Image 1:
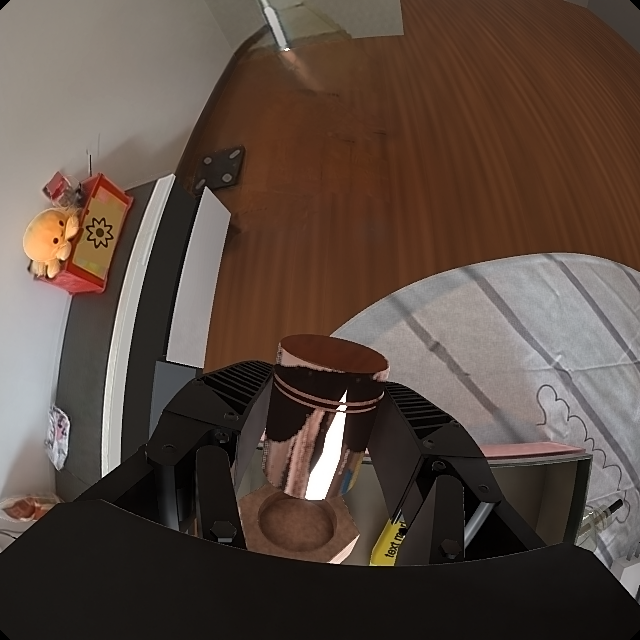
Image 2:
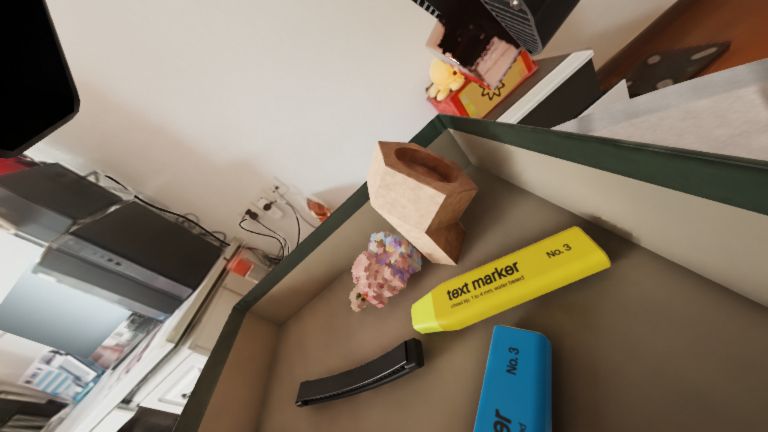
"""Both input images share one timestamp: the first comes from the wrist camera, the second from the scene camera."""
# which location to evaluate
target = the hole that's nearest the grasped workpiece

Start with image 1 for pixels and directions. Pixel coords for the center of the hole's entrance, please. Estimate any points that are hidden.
(297, 518)

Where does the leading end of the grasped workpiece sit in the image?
(308, 468)

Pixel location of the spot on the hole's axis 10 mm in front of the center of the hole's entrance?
(299, 509)

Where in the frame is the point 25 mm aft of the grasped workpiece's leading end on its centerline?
(319, 422)

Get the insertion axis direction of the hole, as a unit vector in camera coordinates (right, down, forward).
[-0.15, 0.93, 0.33]

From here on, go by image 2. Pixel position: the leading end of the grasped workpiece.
(459, 69)

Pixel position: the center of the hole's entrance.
(426, 163)

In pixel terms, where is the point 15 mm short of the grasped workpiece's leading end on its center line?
(478, 37)

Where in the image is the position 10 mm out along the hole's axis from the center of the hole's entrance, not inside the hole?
(433, 149)

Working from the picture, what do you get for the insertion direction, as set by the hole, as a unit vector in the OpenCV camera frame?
[-0.32, 0.77, 0.56]

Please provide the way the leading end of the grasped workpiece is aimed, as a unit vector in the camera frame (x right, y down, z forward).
[-0.46, 0.72, 0.52]

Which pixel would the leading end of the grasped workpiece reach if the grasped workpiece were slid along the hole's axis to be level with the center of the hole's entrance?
(417, 162)

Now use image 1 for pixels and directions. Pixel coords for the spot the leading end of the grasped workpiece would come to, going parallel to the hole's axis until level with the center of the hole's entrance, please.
(296, 528)

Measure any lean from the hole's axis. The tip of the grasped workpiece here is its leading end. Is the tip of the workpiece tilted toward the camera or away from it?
toward

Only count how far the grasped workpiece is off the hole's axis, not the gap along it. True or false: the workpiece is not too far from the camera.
True

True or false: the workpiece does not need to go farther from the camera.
False

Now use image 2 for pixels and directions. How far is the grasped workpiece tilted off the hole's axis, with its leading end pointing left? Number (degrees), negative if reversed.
8.1

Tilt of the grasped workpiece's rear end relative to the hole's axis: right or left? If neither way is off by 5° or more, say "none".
Right

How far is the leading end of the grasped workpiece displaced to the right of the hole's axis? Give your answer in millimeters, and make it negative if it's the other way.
-5.8

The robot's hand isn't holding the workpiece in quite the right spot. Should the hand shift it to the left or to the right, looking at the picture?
It should shift it to the right.
